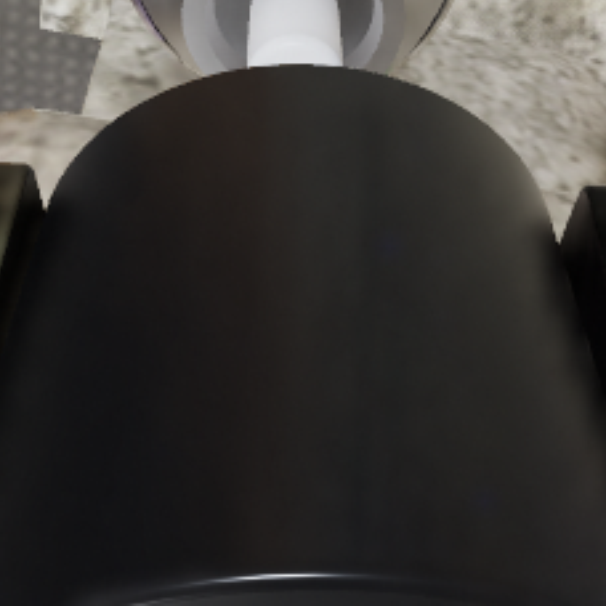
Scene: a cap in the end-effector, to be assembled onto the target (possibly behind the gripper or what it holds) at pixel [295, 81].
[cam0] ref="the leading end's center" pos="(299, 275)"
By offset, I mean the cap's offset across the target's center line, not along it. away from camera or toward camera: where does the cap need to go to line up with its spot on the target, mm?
toward camera, 3.8 mm

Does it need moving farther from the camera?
No.

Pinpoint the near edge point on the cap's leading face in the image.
(296, 61)

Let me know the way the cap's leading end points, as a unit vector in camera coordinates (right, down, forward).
[-0.04, -0.59, 0.81]

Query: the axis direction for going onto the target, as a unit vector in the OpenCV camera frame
[-0.05, -0.60, 0.80]

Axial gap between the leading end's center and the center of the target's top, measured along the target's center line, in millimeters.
29.3 mm

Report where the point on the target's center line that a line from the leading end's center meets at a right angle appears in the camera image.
(297, 248)

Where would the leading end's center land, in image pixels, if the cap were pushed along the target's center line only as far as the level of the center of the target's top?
(297, 106)
